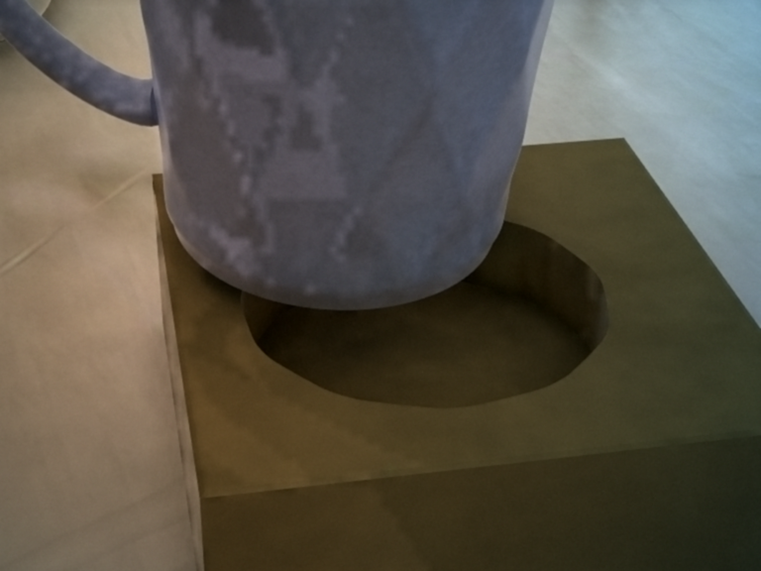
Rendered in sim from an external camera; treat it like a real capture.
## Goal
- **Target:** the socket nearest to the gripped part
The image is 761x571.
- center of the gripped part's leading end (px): [334, 212]
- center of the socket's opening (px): [425, 298]
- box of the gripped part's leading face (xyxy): [171, 128, 496, 310]
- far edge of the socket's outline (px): [422, 207]
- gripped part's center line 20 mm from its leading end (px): [339, 129]
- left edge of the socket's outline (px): [241, 295]
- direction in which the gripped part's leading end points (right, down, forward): [-0.06, 0.80, 0.59]
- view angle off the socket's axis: 57 degrees
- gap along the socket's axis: 5.7 mm
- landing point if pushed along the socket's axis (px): [334, 235]

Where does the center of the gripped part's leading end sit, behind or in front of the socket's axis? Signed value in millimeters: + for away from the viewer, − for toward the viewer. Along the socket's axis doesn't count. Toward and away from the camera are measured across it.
24.1

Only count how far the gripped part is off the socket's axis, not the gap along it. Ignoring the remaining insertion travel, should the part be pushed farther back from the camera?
No.

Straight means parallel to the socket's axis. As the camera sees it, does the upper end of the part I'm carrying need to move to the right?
No

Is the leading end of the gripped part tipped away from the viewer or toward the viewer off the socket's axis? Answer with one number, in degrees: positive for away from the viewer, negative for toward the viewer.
4

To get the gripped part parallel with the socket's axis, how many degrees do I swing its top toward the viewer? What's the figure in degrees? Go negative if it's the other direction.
-4
